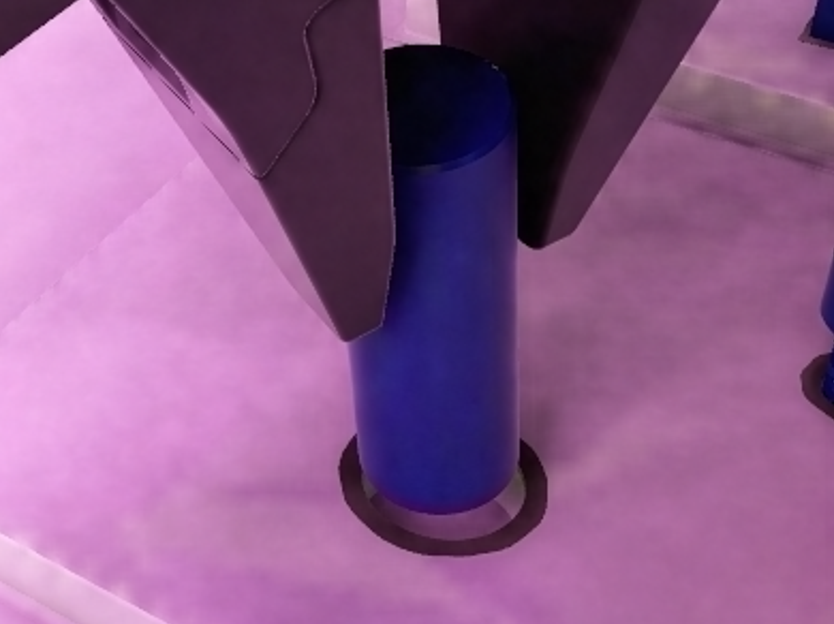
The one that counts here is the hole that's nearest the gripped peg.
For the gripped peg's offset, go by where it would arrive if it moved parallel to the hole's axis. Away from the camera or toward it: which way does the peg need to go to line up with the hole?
away

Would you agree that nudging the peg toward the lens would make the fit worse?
Yes

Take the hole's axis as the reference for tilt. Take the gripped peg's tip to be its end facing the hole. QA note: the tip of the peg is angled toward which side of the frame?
Right

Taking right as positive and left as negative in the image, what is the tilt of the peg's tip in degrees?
5°

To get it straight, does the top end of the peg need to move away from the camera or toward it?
Away

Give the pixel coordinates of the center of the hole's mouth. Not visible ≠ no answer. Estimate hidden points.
(442, 479)

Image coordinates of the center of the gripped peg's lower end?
(438, 452)

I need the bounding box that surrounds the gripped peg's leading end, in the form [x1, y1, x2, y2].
[358, 390, 518, 517]

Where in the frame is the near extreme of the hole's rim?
(437, 539)

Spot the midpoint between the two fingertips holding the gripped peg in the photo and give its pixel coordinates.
(422, 275)

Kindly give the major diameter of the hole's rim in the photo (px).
166

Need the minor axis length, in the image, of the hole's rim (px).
114

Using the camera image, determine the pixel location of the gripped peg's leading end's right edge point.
(519, 458)

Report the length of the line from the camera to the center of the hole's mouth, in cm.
19.6 cm

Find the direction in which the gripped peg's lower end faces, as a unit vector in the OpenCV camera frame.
[0.20, 0.70, 0.68]

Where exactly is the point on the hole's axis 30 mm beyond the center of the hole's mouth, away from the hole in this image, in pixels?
(464, 260)

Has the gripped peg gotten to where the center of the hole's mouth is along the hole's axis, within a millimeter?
no

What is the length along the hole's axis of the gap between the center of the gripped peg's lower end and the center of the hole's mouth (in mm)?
7

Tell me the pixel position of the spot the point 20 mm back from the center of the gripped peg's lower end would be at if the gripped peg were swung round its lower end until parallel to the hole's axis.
(452, 303)

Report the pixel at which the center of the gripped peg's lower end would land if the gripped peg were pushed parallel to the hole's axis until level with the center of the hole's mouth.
(433, 500)

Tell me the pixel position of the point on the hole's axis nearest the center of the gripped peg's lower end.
(447, 431)
